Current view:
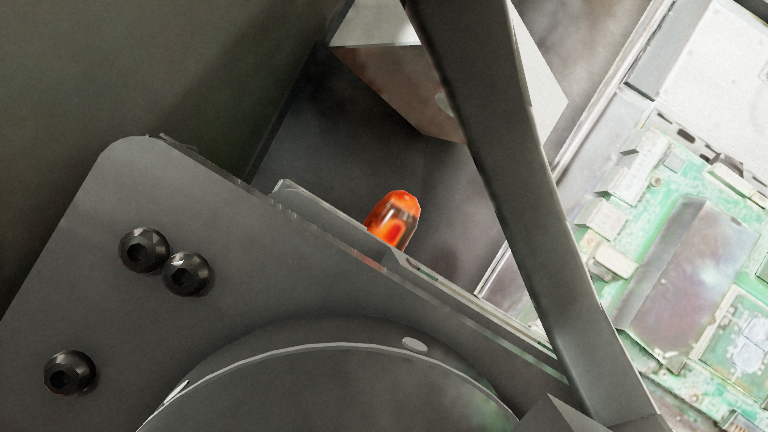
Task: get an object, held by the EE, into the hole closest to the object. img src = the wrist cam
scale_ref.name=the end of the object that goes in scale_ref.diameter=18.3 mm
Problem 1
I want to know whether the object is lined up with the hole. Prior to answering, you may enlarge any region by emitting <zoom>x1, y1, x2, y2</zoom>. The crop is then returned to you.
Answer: <zoom>370, 40, 580, 250</zoom>
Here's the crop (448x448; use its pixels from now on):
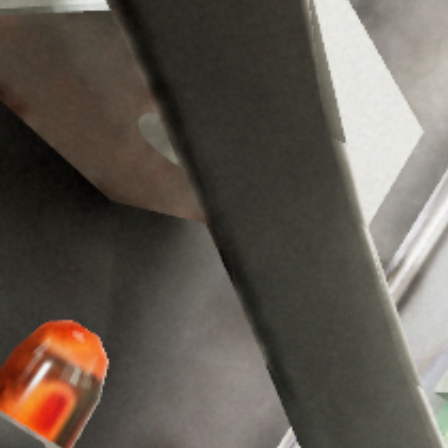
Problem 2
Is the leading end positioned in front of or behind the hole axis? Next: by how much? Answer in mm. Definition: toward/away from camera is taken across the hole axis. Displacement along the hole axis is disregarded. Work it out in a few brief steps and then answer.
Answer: Leading end at (85, 328), hole at (191, 150)
Gap along the axis ≈ 33.4 mm
Pushed straight in, it lands at (181, 167)
Its miss has a component of 19.7 px away from the viewer
Scale that way ≈ 2.0 px/mm
Offset = 19.7 / 2.0 = 9.8 mm
Answer: behind, 9.8 mm
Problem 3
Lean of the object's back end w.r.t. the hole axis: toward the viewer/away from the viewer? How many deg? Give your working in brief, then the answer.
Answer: If it were straight, the object would be seen about 85° from end-on
It's seen about 90° from end-on
Its back end leans 90 - 85 = 5° away from the viewer, so its leading end points toward the viewer
Answer: away, 5 degrees
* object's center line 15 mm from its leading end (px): (40, 399)
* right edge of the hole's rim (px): (244, 181)
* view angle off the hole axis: 70 degrees
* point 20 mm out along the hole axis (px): (129, 254)
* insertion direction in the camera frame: [0.51, -0.86, 0.01]
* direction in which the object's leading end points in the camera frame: [0.53, -0.84, -0.09]
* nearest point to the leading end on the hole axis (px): (88, 323)
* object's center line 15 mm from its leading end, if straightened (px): (42, 401)
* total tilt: 6 degrees
